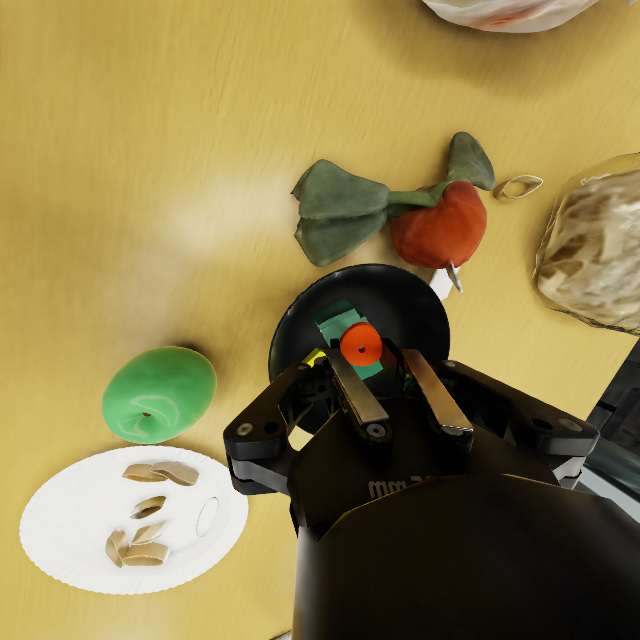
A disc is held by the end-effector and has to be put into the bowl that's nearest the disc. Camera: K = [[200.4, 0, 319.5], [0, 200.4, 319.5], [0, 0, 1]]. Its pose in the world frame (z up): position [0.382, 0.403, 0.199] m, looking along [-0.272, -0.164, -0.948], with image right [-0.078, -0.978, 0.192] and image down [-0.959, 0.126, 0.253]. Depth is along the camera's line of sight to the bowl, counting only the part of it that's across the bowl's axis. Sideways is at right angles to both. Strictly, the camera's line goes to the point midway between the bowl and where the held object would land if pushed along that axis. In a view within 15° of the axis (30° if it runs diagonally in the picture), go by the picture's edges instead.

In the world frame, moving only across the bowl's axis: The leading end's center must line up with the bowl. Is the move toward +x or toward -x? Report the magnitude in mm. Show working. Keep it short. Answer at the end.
Move to the right ≈ -7.8 mm, along [0.62, -0.78, 0.00]
Move further from the camera ≈ 23.3 mm, along [-0.78, -0.62, 0.00]
x: -7.8 × 0.62 + 23.3 × -0.78 = -23.0 mm
Answer: -x, 23.0 mm

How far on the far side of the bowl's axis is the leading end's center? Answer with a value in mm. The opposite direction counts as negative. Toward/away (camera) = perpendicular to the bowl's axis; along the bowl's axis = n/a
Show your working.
Leading end at [359, 342], bowl at [366, 362]
Gap along the axis ≈ 5.3 mm
Pushed straight in, it lands at [356, 339]
Its miss has a component of 23.2 px nearer to the camera
Scale that way ≈ 0.99 px/mm
Offset = 23.2 / 0.99 = 23.4 mm
Answer: -23.4

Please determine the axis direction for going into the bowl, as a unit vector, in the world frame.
[0.00, 0.00, -1.00]

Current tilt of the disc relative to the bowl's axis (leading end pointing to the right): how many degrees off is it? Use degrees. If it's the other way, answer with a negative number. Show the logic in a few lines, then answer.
Leading end at [359, 342]
10 mm back along its center line: [361, 348]
If it were straight, that would be at [364, 346]
The difference has a component of 2.8 px to the left
At about 1.28 px/mm, that's 2.8 / 1.28 = 2.2 mm
Its tail end leans asin(2.2 / 10) = 13° that way, so its leading end points to the right
Answer: 13

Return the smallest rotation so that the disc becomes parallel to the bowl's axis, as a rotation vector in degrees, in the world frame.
[11, 6, 0]

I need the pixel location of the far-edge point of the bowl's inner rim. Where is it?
[415, 412]

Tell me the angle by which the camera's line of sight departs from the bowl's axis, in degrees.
36°

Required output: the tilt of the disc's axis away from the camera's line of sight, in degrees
30°

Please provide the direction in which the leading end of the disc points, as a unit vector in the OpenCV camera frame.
[-0.01, -0.37, 0.93]
